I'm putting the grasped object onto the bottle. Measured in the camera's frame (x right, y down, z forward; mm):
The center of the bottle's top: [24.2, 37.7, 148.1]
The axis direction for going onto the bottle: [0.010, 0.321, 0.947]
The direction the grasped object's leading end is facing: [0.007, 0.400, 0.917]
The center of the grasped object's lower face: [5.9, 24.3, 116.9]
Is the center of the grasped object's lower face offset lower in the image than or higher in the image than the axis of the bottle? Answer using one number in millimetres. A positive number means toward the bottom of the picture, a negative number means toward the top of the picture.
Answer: -2.7
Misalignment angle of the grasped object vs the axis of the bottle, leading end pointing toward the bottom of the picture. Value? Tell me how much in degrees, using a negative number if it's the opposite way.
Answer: 4.9
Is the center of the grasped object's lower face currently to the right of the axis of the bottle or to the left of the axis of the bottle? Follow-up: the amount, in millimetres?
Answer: Left, 18.0 mm
